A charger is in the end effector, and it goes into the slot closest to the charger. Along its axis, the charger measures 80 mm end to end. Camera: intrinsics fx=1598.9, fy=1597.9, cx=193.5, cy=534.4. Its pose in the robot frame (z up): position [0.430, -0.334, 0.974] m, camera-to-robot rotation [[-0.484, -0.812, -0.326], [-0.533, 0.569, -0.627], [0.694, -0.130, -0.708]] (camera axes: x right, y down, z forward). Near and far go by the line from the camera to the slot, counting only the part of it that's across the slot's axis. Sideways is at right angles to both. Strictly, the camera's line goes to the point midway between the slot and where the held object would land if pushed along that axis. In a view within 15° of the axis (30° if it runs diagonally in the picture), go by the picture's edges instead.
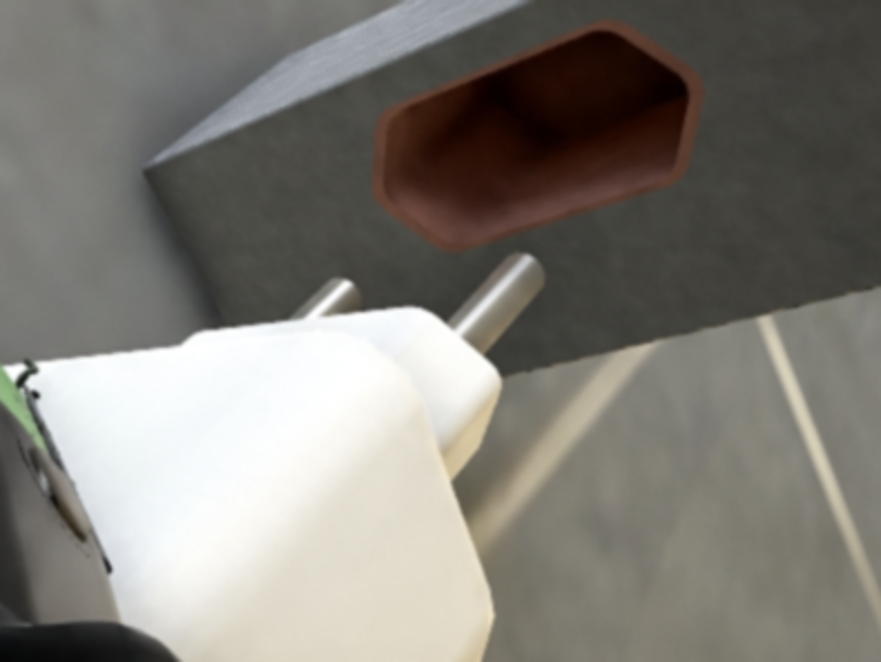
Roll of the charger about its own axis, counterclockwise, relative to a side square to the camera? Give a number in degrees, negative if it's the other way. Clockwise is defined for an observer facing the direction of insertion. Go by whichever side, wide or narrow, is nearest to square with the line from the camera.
-32
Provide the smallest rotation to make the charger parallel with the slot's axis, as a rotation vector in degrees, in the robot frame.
[1, 0, 0]
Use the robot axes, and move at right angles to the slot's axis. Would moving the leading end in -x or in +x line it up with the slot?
+x
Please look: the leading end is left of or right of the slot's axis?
Right
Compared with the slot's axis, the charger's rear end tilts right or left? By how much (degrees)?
1 degree left
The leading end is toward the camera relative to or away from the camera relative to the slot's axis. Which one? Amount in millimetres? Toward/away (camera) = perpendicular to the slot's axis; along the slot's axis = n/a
2.2 mm away
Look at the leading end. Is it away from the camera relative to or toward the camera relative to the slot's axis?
Away
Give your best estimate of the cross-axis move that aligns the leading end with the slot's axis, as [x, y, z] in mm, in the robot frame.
[3.2, 0.0, 0.9]
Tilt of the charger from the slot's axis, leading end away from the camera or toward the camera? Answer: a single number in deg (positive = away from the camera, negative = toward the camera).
0
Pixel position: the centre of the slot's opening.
(524, 144)
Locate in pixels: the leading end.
(429, 285)
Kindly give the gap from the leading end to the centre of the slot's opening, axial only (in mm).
21.6
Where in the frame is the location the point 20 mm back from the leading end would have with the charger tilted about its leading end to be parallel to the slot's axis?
(316, 406)
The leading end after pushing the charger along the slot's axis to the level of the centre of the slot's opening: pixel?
(530, 178)
